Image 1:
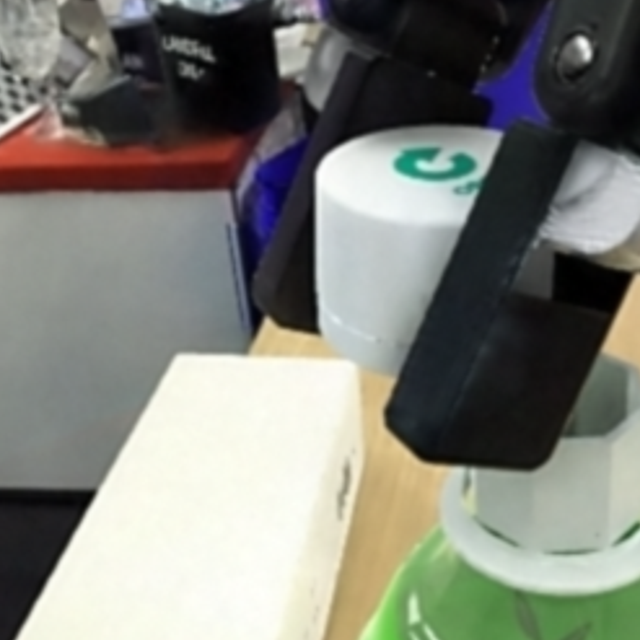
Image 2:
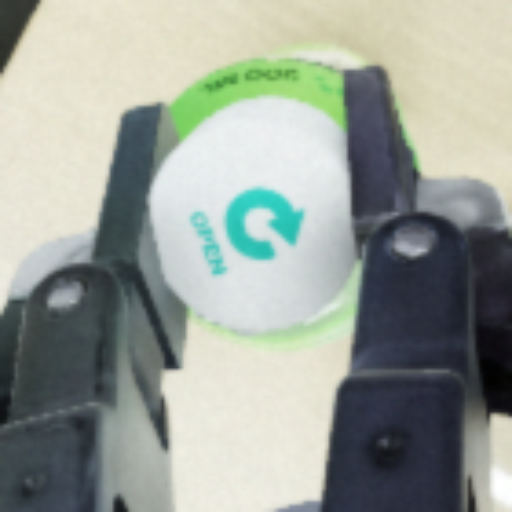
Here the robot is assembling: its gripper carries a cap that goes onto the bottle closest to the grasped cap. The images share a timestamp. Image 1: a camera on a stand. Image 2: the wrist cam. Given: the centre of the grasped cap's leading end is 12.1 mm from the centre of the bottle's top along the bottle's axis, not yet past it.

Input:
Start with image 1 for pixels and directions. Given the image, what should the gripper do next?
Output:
Tilt the cap's tail end 3° left, pivoting on its leading end. Move the cap 15.3 mm right and 1.9 mm away from the camera. Then slide it straight on.
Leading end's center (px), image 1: [437, 318]
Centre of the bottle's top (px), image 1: [558, 390]
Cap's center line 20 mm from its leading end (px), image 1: [440, 171]
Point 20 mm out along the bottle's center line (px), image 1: [560, 254]
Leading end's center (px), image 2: [270, 192]
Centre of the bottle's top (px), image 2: [246, 265]
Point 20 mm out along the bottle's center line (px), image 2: [230, 298]
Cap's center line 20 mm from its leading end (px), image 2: [253, 225]
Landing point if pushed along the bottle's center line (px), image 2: [277, 180]
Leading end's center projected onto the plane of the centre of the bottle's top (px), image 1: [441, 398]
